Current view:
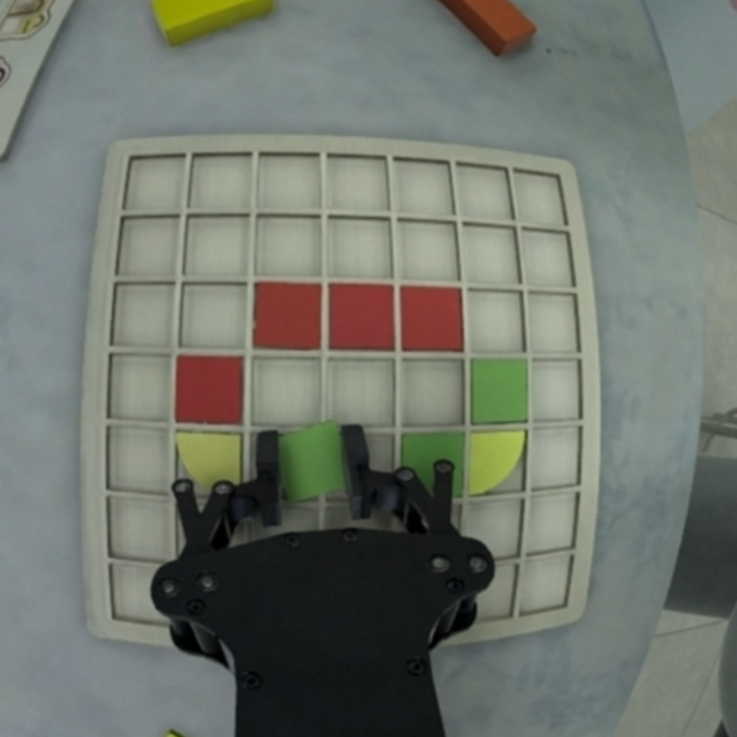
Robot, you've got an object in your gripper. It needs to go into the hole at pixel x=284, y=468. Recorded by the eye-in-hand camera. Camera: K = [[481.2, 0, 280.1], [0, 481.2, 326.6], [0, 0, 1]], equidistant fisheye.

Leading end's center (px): x=311, y=460
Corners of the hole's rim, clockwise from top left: x=250, y=432, x=320, y=434, x=318, y=502, x=249, y=500
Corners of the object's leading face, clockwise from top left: x=269, y=438, x=334, y=419, x=353, y=481, x=289, y=501
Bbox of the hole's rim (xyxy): [249, 432, 320, 502]
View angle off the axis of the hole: 8°
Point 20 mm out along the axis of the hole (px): x=284, y=476
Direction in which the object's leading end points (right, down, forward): [0.03, 0.16, 0.99]

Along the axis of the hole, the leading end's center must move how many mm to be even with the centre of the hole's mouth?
Hard to tell from nearly end-on: roughly 0 to 17 mm. A side view would settle it.
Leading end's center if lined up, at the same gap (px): x=284, y=468
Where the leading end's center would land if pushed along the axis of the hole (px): x=311, y=460

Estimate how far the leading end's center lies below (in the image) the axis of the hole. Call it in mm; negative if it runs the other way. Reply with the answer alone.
-2.8

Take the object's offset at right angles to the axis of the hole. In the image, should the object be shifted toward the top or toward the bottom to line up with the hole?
Toward the bottom

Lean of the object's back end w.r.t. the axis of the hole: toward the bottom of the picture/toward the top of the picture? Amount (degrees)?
Hard to tell from this view: somewhere between 8° up and 28° down. A closer look or another angle would help.

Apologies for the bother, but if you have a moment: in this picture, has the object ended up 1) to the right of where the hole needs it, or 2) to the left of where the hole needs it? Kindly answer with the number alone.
1

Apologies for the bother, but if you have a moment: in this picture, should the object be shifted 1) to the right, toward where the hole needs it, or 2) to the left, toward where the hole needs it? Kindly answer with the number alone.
2

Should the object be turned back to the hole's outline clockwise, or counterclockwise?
clockwise

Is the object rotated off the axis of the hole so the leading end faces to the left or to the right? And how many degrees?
Hard to tell from this view: somewhere between 10° left and 26° right. I'd look again from closer, or from another side.

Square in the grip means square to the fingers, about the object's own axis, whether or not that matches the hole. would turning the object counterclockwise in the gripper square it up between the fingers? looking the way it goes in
no

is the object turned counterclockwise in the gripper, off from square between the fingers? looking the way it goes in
yes
